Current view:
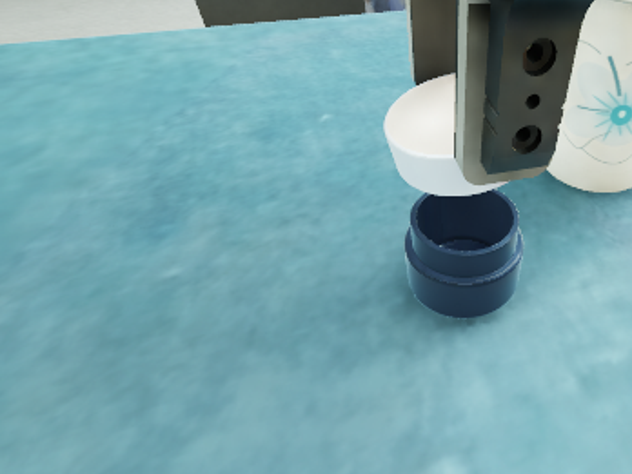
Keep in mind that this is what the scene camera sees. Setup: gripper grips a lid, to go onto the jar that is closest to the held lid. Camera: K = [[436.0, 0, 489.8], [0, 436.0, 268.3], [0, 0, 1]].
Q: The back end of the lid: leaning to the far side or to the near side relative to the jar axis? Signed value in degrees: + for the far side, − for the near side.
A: -3
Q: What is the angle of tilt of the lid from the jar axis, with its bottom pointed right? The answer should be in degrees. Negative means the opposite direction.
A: 11
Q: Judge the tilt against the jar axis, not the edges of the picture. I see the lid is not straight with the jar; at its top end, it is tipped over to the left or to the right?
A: It is tipped to the left.
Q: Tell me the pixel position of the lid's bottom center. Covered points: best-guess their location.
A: (466, 148)
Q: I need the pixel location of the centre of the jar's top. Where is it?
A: (465, 215)
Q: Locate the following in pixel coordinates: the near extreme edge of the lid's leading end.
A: (465, 196)
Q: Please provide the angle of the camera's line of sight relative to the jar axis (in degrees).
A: 49°
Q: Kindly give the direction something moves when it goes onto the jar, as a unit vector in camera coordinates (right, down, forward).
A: [-0.06, 0.66, 0.75]
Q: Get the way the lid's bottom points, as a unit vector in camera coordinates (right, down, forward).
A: [0.12, 0.62, 0.77]
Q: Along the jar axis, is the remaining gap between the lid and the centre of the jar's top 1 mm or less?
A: No
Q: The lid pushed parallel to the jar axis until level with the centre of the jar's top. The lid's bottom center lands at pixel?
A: (464, 219)
